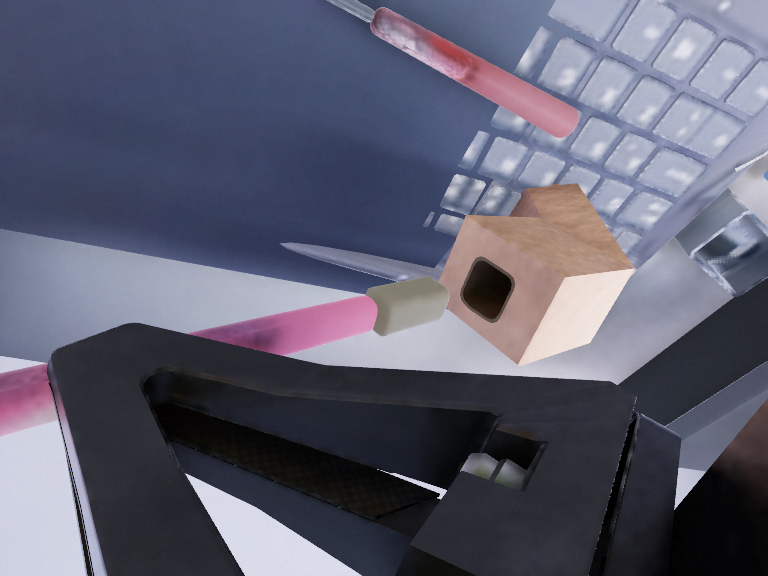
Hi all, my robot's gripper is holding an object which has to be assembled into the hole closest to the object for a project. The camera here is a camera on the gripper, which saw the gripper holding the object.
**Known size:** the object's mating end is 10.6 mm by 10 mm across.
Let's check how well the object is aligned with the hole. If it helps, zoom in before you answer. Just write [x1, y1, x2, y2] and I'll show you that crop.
[340, 140, 640, 440]
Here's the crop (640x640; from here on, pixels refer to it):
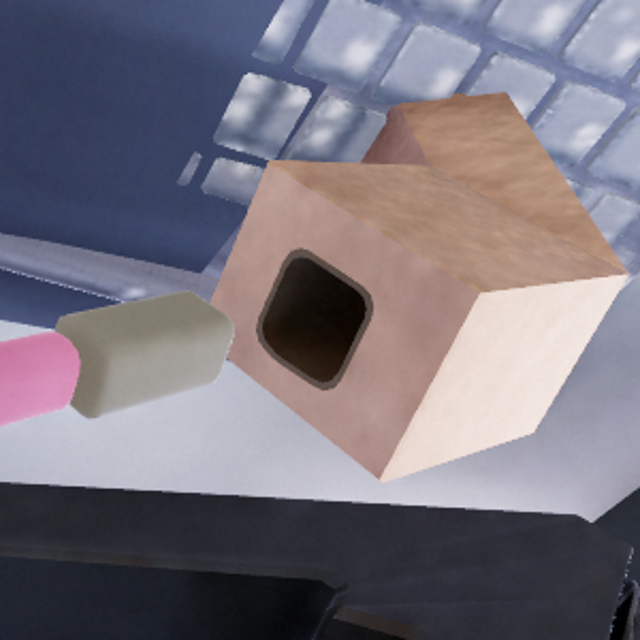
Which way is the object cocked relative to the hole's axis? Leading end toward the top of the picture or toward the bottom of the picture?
up
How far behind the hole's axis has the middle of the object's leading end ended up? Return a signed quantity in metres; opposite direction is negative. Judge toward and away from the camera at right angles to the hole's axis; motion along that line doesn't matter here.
-0.003
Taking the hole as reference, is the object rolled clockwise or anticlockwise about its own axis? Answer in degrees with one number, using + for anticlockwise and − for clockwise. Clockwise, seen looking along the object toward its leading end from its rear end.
1
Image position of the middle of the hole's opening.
(311, 320)
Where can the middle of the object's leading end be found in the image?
(201, 336)
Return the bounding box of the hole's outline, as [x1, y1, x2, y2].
[255, 248, 373, 393]
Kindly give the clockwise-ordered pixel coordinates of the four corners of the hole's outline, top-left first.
(295, 248), (373, 301), (328, 393), (255, 337)
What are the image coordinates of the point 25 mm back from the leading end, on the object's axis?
(57, 373)
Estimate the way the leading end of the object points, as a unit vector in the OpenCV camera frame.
[0.72, -0.16, 0.68]
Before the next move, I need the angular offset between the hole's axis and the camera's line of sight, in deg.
36°
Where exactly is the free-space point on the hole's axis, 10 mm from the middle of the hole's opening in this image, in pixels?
(269, 326)
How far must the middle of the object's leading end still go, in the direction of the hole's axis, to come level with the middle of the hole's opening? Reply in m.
0.028 m
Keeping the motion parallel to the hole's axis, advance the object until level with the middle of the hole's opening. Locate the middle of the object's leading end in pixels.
(329, 318)
